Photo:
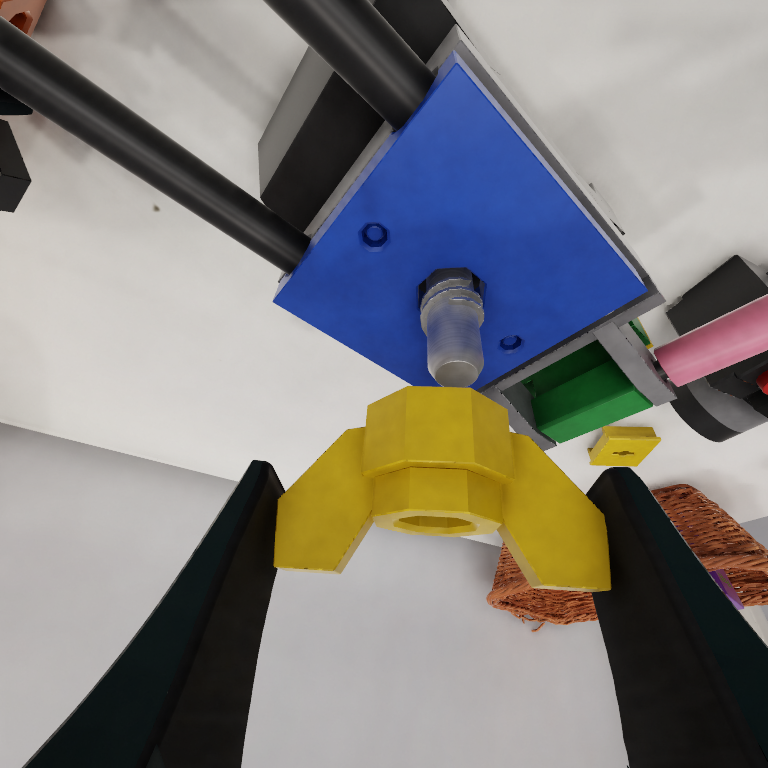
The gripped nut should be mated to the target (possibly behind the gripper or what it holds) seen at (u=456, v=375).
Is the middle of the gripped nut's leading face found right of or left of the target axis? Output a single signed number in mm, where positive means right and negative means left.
-6
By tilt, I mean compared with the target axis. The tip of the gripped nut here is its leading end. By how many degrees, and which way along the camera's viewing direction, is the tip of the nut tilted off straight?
9.0° toward the camera
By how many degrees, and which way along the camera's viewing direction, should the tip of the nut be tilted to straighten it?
9.0° away from the camera
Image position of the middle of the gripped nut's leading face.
[435, 417]
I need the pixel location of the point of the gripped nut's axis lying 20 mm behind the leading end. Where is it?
[434, 494]
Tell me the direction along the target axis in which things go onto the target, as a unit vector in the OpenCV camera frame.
[0.06, -0.77, 0.63]
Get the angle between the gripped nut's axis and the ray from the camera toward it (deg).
64.5
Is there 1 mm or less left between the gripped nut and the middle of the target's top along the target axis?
No
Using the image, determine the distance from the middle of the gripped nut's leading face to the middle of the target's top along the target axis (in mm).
14
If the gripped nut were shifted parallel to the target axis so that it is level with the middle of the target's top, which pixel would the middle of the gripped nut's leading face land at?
[433, 376]
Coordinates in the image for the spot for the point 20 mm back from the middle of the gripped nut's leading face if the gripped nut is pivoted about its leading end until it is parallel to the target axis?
[437, 489]
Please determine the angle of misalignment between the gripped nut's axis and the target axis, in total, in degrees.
9.2
